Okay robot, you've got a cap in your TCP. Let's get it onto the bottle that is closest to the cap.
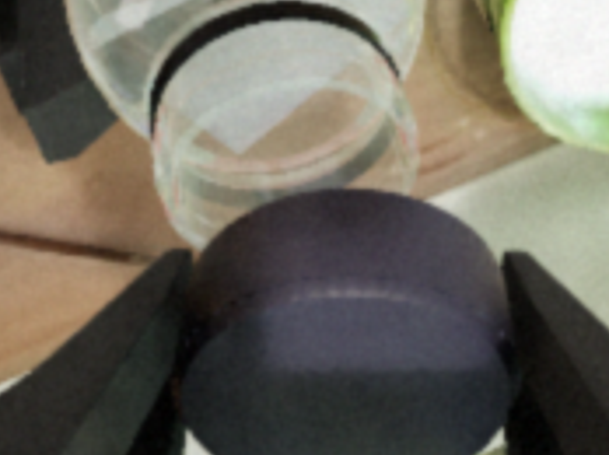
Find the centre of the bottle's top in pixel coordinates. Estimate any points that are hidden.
(294, 180)

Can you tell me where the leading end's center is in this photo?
(347, 304)

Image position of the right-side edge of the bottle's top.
(419, 149)

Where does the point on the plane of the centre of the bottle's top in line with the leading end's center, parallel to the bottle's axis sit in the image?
(315, 175)

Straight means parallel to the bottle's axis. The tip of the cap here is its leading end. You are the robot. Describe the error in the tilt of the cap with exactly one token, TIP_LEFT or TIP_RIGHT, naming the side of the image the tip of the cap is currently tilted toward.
TIP_RIGHT

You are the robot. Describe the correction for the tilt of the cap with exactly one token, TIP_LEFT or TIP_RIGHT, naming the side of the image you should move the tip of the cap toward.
TIP_LEFT

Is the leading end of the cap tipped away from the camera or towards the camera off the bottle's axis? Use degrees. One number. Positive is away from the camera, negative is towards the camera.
4

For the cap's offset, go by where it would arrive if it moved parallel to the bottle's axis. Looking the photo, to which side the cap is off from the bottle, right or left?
Right

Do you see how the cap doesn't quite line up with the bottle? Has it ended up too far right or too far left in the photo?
It's ended up too far right.

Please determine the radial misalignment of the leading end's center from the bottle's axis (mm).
3.0 mm
